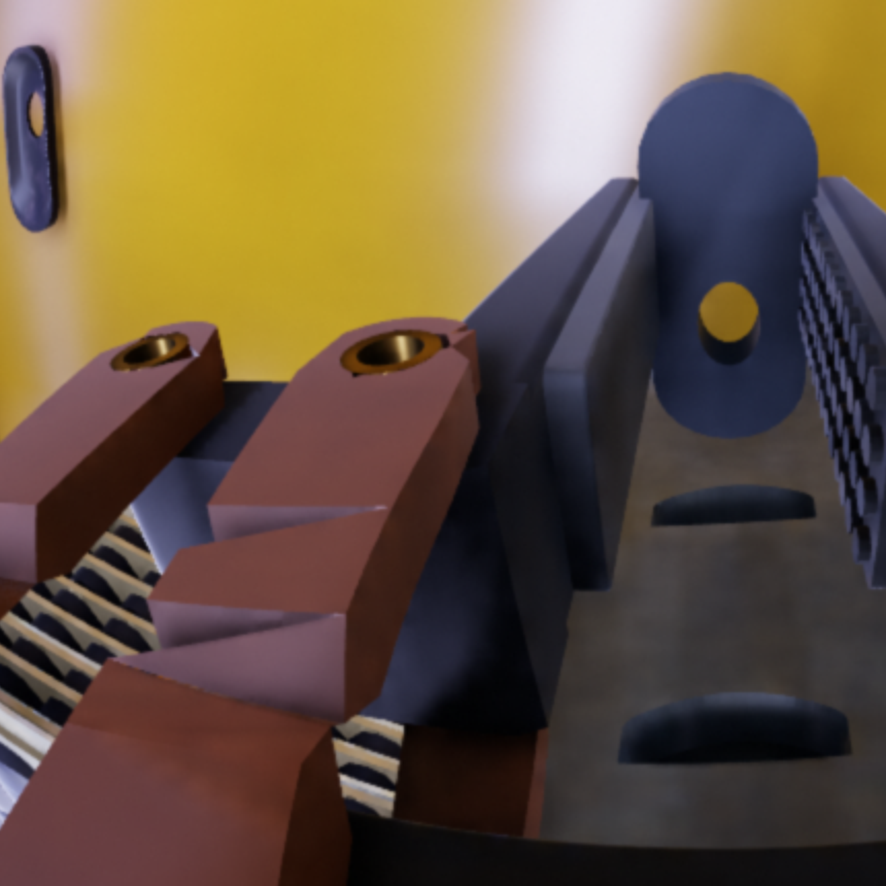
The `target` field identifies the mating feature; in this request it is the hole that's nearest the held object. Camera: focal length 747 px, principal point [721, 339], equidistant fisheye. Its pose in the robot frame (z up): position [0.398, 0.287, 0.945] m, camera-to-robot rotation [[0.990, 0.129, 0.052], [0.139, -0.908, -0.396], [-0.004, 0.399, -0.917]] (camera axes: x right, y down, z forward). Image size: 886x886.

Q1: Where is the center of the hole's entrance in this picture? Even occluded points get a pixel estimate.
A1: [733, 503]
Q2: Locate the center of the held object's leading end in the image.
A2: [729, 427]
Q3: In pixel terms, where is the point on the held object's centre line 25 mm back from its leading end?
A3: [729, 294]
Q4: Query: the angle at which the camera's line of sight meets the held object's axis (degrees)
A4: 49.9
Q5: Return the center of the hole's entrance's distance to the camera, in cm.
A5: 12.9 cm
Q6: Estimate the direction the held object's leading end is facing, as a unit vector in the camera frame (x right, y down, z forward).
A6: [0.01, 0.83, 0.55]
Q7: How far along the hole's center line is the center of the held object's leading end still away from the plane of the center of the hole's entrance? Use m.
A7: 0.0142 m
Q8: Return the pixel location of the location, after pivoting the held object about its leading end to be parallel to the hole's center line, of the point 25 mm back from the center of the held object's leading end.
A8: [717, 282]
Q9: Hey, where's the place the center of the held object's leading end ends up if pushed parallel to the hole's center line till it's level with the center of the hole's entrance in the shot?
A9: [734, 497]
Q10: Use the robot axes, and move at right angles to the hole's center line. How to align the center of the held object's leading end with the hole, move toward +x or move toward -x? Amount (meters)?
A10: 0.0003 m -x
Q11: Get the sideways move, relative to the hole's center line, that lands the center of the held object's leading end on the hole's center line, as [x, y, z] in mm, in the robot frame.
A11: [-0.3, -0.1, 1.8]
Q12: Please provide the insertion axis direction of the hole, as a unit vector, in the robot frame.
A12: [0.21, -0.98, 0.00]
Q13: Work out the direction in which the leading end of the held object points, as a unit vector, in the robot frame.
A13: [0.14, -0.97, -0.17]
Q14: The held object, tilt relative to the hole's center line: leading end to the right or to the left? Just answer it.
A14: Left
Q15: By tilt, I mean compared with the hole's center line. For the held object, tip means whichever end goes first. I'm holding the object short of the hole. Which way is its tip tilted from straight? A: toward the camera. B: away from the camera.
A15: B
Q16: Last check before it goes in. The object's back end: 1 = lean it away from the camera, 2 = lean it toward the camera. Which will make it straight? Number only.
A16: 1
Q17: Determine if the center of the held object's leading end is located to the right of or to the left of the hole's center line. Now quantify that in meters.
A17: 0.0003 m right
